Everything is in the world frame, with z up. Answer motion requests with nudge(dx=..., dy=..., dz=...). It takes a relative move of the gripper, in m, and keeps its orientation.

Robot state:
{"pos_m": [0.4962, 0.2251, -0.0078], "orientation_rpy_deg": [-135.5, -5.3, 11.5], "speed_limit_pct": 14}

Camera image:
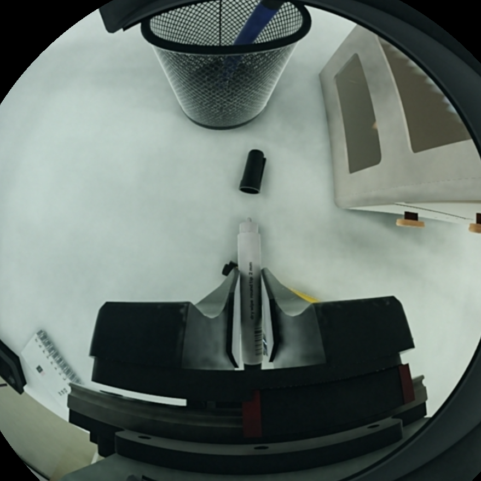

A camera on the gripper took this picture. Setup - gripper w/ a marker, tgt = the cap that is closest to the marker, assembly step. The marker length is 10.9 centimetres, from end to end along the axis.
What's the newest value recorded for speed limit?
14%

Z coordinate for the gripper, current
-0.0078 m

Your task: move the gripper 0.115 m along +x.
nudge(dx=0.1150, dy=0.0000, dz=0.0000)
